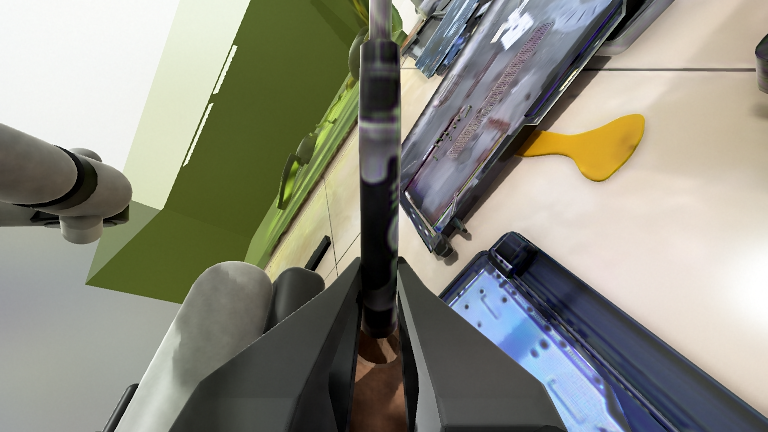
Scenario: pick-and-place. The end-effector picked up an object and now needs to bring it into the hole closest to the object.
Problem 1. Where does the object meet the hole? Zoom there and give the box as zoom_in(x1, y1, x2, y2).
zoom_in(260, 230, 450, 420)
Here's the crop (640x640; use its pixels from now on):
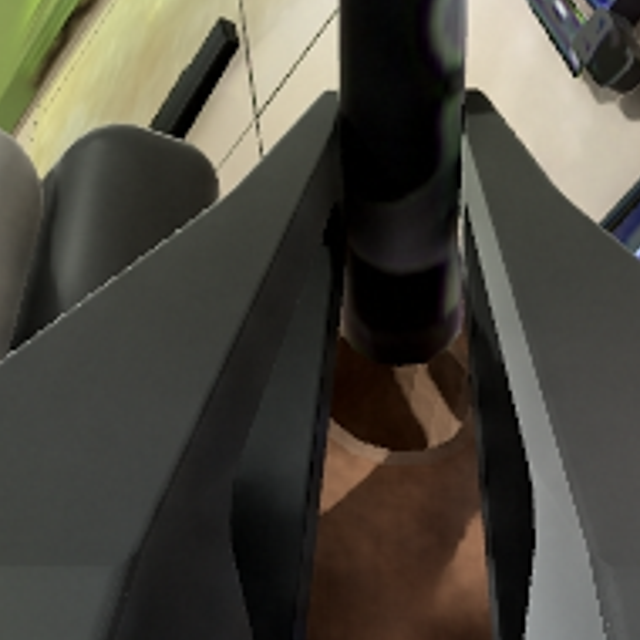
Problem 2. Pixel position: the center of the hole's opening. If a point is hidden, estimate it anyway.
(394, 382)
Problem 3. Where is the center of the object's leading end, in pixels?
(401, 319)
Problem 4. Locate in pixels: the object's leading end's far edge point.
(409, 273)
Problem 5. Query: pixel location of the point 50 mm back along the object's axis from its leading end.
(401, 31)
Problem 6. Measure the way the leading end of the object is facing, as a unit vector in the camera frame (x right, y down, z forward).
[-0.01, 0.91, 0.42]
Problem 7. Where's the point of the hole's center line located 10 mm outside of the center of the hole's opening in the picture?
(405, 328)
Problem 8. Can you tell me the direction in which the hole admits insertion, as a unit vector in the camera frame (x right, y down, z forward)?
[-0.17, 0.94, 0.28]
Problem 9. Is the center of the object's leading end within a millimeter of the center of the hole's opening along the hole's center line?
no
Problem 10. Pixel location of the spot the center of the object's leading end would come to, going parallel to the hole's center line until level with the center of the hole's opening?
(392, 363)
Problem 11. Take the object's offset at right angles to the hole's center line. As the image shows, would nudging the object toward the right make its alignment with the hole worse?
No
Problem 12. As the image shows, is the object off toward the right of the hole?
No
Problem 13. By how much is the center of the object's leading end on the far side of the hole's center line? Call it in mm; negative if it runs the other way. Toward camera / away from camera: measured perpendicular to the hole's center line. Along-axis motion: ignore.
+3.7
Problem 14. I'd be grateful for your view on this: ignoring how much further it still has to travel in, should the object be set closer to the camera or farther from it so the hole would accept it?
closer
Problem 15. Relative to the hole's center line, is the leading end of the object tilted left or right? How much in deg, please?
right, 8 degrees
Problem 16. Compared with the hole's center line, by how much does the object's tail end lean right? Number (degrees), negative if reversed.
-8
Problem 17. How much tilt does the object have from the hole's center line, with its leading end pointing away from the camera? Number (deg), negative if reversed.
+9
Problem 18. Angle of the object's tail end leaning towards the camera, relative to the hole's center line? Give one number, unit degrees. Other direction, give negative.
+9
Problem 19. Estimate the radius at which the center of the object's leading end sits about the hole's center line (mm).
3.8 mm
